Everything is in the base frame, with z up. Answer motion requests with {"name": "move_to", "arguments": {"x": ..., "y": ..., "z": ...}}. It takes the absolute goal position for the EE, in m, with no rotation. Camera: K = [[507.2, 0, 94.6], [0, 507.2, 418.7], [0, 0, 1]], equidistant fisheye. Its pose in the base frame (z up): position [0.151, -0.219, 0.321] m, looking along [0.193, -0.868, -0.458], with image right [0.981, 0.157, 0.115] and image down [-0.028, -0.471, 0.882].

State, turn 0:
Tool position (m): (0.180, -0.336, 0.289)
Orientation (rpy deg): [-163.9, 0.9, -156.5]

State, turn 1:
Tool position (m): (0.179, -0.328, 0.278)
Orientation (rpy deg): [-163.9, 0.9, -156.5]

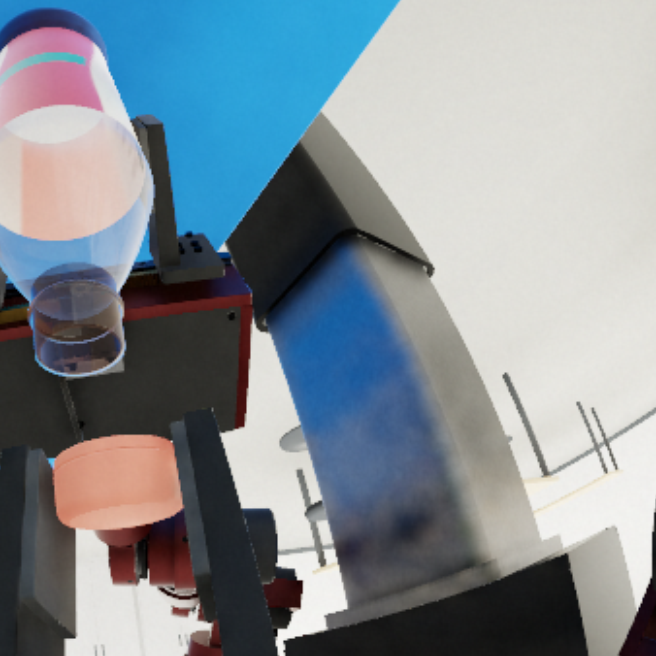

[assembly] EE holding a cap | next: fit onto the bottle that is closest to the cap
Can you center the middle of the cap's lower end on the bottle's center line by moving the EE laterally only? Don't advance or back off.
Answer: {"name": "move_to", "arguments": {"x": 0.175, "y": -0.334, "z": 0.278}}
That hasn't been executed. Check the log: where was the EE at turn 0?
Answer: (0.180, -0.336, 0.289)
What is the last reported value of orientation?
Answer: [-163.9, 0.9, -156.5]
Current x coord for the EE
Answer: 0.179 m
